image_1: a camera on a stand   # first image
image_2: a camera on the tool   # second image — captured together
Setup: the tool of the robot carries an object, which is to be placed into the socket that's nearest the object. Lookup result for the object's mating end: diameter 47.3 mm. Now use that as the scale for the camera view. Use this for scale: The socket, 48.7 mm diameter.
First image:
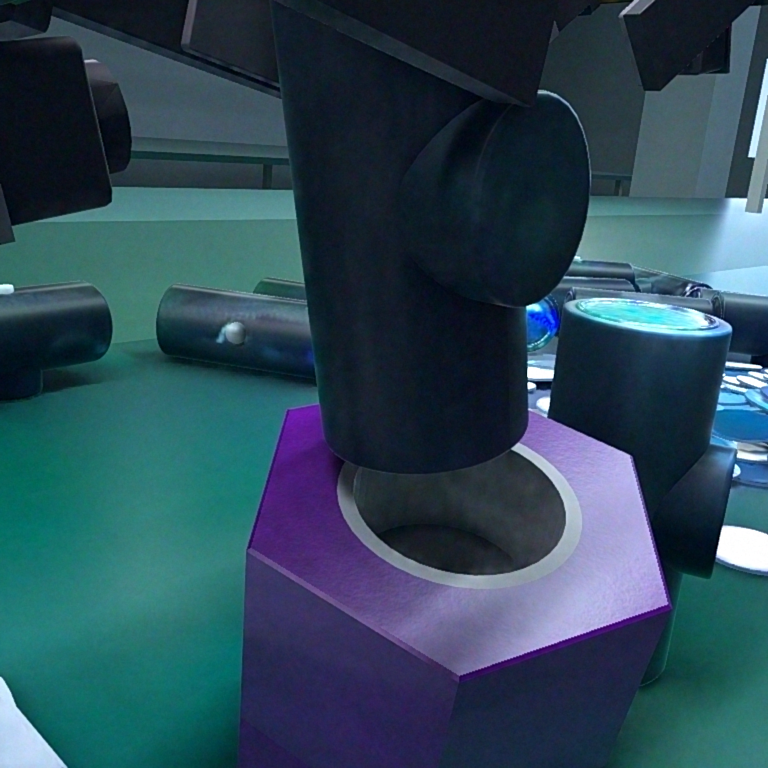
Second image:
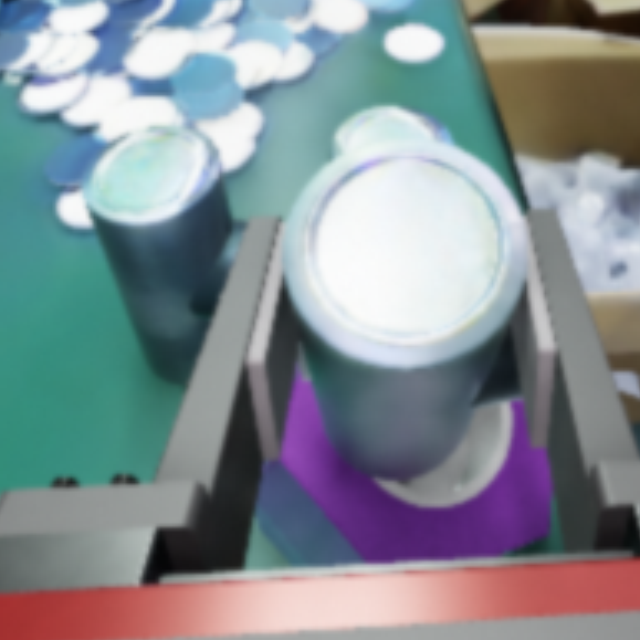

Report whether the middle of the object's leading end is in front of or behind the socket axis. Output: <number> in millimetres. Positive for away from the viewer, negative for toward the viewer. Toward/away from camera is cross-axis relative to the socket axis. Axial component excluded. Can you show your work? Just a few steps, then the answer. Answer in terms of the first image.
The first image: leading end at [425, 428], socket at [459, 496]
The second image: leading end at [397, 394], socket at [431, 406]
Let g be the gap along the axis, d the offset away from the first image's camera, and s the offset to the right in the first image
s ≈ -10.7 mm
In the first image it looks 13.7 mm out along the axis: 0.77 g + 0.64 d + 0.02 s = 13.7
In the second image it looks -9.7 mm across the axis (down is positive): -1.0 d + 0.02 s = -9.7
Solving: g = 10.2 mm, d = 9.5 mm
So: 9.5

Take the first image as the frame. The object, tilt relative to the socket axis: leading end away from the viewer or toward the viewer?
toward

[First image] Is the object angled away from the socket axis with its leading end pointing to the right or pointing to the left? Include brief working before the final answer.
Leading end at [425, 428]
50 mm back along its center line: [410, 214]
If it were straight, that would be at [459, 228]
The difference has a component of 53.1 px to the left
At about 4.88 px/mm, that's 53.1 / 4.88 = 10.9 mm
Its back end leans asin(10.9 / 50) = 13° that way, so its leading end points to the right
So: right

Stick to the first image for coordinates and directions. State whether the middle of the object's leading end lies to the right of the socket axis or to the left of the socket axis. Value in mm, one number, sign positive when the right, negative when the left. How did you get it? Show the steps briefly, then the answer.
Leading end at [425, 428], socket at [459, 496]
Gap along the axis ≈ 10.2 mm
Pushed straight in, it lands at [419, 462]
Its miss has a component of 46.0 px to the left
Scale that way ≈ 4.3 px/mm
Offset = 46.0 / 4.3 = 10.7 mm
So: -10.7
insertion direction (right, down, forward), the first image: [-0.11, 0.83, 0.55]
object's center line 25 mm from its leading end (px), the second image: [399, 370]
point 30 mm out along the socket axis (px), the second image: [462, 376]
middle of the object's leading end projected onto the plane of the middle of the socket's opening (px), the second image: [388, 404]

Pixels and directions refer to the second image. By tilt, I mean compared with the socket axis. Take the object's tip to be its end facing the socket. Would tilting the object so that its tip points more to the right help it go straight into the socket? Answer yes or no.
no
